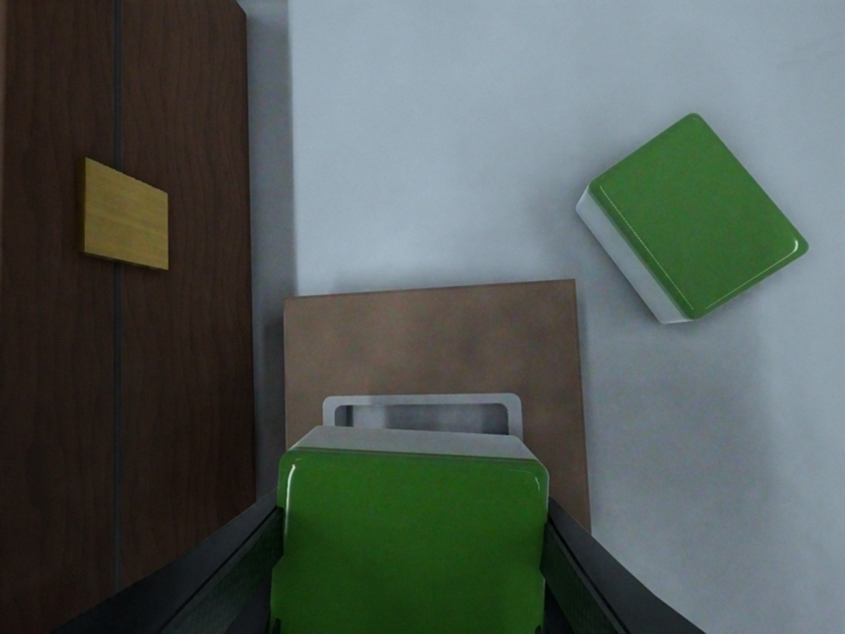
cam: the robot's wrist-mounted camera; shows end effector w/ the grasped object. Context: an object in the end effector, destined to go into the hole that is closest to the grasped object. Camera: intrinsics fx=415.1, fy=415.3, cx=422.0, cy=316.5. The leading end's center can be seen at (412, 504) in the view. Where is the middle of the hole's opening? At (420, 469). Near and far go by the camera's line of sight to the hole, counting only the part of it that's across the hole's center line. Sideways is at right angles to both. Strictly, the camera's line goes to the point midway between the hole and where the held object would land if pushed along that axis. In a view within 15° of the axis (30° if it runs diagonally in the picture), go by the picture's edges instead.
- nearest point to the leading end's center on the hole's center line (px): (404, 495)
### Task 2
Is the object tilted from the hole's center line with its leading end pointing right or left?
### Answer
left
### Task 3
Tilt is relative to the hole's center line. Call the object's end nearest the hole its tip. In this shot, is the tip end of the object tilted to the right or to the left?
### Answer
It's tilted to the left.
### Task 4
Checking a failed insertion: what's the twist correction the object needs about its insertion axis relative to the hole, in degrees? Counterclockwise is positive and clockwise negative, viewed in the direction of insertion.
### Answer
5.3°
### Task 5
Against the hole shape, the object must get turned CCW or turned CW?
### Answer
CCW
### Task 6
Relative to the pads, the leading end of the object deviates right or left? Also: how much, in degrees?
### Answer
0.4° left
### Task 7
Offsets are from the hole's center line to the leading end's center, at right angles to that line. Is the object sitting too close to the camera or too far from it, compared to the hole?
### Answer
Too far
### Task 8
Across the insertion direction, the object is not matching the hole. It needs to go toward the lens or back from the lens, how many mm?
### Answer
Toward the lens, 0.7 mm.
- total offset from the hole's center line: 3.0 mm
